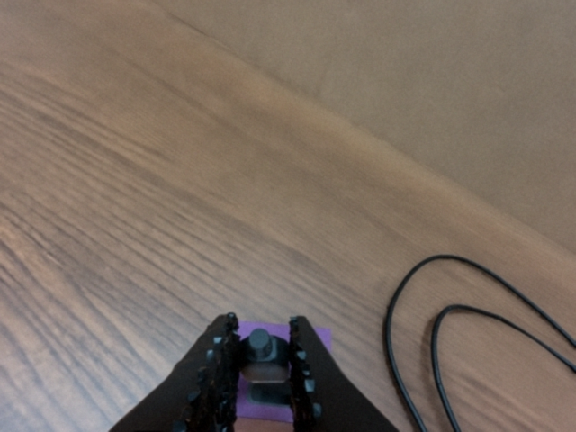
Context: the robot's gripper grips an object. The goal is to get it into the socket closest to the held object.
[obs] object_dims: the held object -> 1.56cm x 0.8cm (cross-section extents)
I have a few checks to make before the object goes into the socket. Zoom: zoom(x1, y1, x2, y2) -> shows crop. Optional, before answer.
zoom(190, 260, 360, 430)
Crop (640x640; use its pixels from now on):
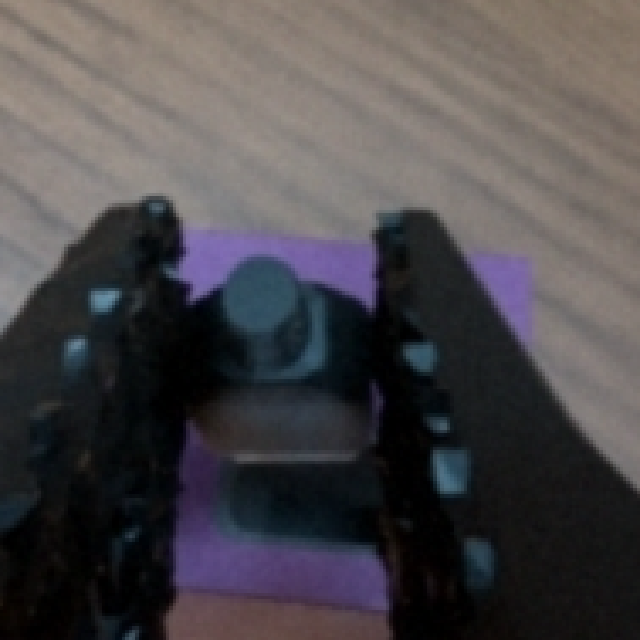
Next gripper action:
Tilt the object's tail end 5° to the far side, pivoting on its leading end. Twist it 7° clockwise, as seen from its tail end. Shift the object 2 mm to the near side. Then slide it straight in.
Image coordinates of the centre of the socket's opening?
(314, 486)
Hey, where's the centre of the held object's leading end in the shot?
(296, 435)
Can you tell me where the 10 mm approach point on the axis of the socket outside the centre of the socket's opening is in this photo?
(307, 457)
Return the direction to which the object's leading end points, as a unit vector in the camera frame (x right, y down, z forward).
[0.01, 0.65, 0.76]
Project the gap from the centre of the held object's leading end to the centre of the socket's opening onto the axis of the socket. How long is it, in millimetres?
Hard to tell from nearly end-on: probably 7 to 22 mm. A look from the side would help.
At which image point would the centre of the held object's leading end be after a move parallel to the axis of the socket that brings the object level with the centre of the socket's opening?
(305, 471)
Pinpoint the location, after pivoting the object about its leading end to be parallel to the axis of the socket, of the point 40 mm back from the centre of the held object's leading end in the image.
(252, 260)
